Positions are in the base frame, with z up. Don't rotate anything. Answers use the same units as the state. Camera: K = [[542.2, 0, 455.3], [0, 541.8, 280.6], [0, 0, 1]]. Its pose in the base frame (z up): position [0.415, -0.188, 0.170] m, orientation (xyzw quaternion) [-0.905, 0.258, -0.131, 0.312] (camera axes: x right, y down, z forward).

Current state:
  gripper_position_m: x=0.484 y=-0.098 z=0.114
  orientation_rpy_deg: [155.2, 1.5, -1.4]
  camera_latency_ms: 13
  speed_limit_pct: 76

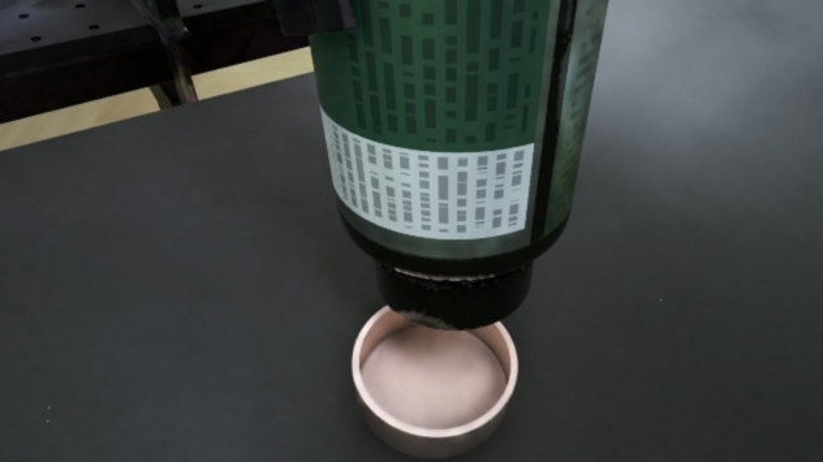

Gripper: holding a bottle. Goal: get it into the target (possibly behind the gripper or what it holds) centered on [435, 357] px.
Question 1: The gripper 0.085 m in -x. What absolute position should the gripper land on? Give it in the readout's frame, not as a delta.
x=0.399 y=-0.098 z=0.114
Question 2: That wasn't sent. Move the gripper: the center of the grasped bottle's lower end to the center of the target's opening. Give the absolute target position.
x=0.471 y=-0.110 z=0.093
